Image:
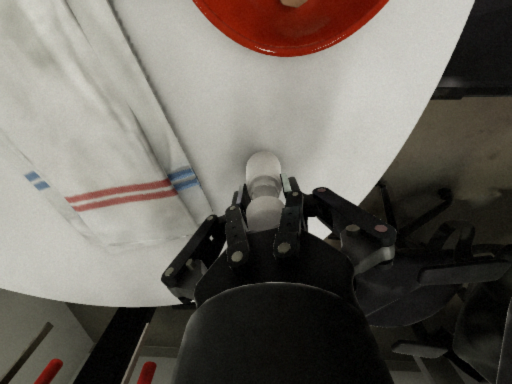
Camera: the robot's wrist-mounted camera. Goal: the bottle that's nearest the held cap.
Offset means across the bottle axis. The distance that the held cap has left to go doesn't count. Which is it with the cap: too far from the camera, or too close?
Too close to the camera, 2 mm.
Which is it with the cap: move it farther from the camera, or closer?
Move it farther from the camera, 2 mm.
